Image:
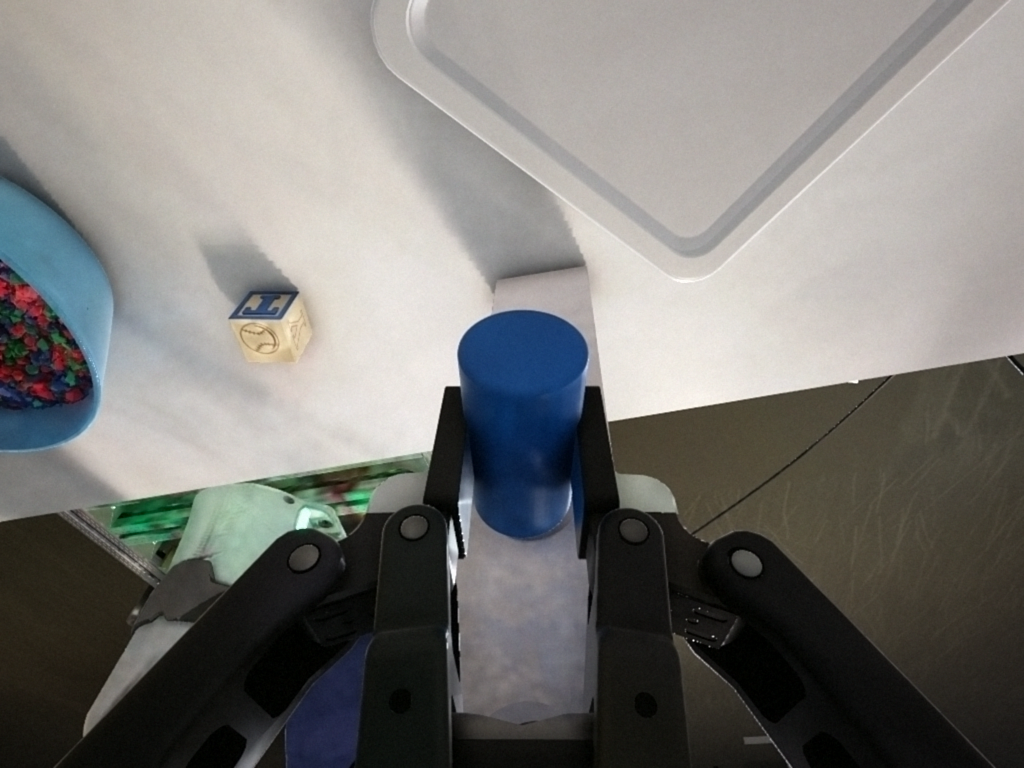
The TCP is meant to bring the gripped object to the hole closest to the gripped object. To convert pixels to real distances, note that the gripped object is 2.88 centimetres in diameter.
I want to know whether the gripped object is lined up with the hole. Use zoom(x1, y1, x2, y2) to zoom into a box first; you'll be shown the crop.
zoom(270, 230, 700, 660)
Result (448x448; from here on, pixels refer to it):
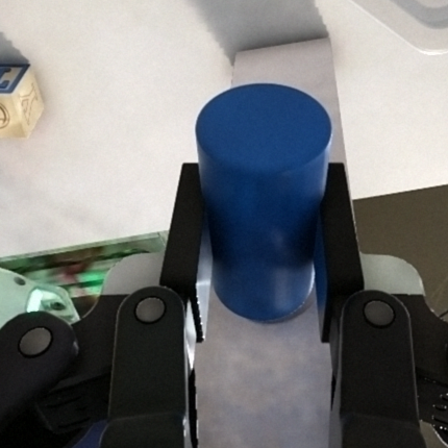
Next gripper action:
Swing the gripped object's rear end 10° left and 6° away from the camera, pivoting on its leading end. Move the gripped object 3.0 mm right and 11.3 mm away from the camera. Then slide it straight in.
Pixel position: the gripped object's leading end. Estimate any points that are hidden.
[262, 276]
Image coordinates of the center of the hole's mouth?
[273, 279]
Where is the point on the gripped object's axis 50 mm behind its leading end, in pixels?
[263, 147]
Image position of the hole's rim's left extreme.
[225, 294]
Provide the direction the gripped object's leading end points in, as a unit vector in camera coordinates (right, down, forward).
[0.01, 0.72, 0.69]
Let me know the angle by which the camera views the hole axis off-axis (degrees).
37°
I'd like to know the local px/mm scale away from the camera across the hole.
2.5
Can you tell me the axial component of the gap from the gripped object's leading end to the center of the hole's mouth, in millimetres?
17.4 mm
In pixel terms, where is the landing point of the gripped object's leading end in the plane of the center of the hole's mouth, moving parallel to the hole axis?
[273, 310]
